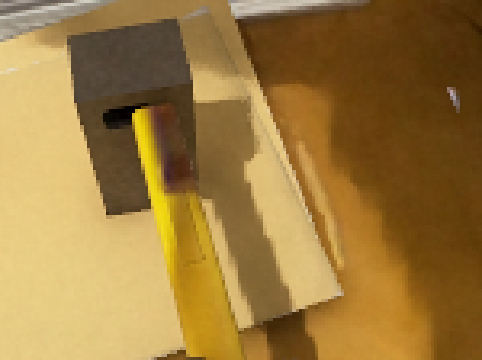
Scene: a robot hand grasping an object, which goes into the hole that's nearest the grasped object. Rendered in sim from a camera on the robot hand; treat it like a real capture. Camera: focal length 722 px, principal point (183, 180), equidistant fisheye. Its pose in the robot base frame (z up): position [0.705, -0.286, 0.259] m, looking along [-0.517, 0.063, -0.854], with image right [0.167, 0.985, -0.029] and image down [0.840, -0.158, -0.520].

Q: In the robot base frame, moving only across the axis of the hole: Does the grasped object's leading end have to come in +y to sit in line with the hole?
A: No
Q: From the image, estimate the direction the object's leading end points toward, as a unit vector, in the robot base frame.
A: [-0.99, -0.05, -0.11]
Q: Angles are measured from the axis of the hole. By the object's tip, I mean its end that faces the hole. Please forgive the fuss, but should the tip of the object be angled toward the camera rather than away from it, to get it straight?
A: Yes
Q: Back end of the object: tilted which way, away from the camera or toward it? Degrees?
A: Toward the camera, 6°
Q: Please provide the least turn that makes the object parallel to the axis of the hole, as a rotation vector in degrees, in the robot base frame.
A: [0, 7, -2]
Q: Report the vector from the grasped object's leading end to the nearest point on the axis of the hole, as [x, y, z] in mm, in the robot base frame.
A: [0.1, -8.2, -1.9]
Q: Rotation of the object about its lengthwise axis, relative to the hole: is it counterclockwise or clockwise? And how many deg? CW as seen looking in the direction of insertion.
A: Can't tell exactly from this view: probably between 13° clockwise and 16° counterclockwise. I'd look again from closer, or from another side.
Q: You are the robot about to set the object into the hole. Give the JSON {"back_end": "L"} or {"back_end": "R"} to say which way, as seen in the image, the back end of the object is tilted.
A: {"back_end": "R"}
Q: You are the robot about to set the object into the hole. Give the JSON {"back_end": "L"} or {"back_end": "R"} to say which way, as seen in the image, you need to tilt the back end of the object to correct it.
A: {"back_end": "L"}
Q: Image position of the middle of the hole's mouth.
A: (127, 116)
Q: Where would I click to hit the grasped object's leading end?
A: (152, 111)
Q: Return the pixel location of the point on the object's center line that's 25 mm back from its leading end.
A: (168, 171)
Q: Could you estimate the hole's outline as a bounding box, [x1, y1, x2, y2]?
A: [100, 102, 153, 130]
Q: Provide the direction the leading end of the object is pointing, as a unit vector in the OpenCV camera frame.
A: [-0.21, -0.77, 0.61]
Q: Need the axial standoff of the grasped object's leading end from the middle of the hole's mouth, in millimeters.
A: 1.2
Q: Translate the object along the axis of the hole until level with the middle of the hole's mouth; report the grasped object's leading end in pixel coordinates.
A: (152, 108)
